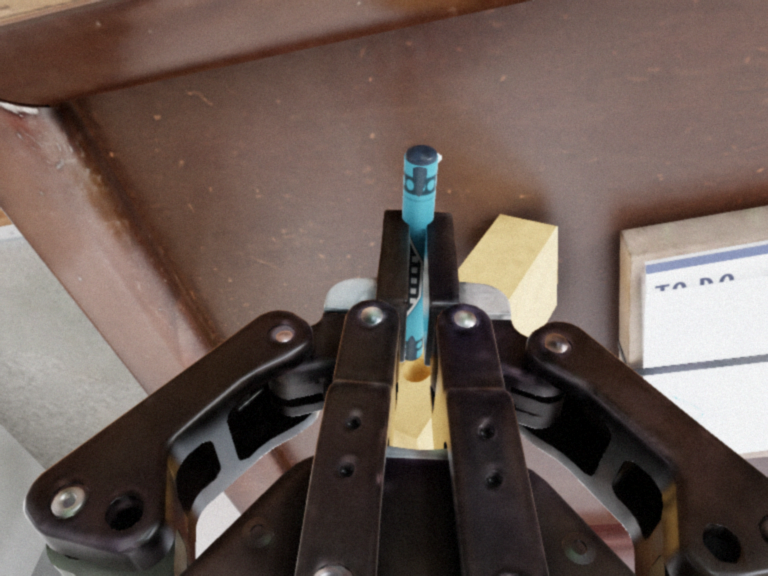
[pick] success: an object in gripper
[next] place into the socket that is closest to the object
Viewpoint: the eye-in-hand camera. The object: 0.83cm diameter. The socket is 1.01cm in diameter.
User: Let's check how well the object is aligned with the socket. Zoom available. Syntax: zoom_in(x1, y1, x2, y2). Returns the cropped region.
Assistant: zoom_in(360, 270, 490, 400)
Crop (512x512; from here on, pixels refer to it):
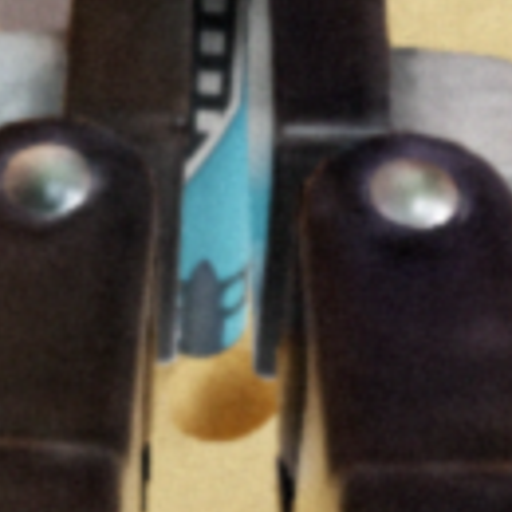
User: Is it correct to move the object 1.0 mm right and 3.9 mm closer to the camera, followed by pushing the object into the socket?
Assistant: No. Tilt the object's rear end 10° left and 3° farther from the camera, pivoting on its leading end. Then make that move, and slide it straight in.
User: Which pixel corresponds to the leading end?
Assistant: (196, 333)
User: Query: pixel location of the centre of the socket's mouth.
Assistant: (222, 394)
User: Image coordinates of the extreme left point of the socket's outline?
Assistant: (163, 407)
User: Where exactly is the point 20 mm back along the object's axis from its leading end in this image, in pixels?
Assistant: (206, 166)
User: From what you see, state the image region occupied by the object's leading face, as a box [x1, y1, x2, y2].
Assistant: [151, 298, 242, 369]
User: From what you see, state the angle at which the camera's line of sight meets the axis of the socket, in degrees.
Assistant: 41
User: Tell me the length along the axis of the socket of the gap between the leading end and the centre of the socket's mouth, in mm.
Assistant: 3.6
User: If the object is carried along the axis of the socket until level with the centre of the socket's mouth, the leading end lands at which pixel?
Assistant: (203, 362)
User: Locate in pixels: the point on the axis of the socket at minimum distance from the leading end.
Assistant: (216, 365)
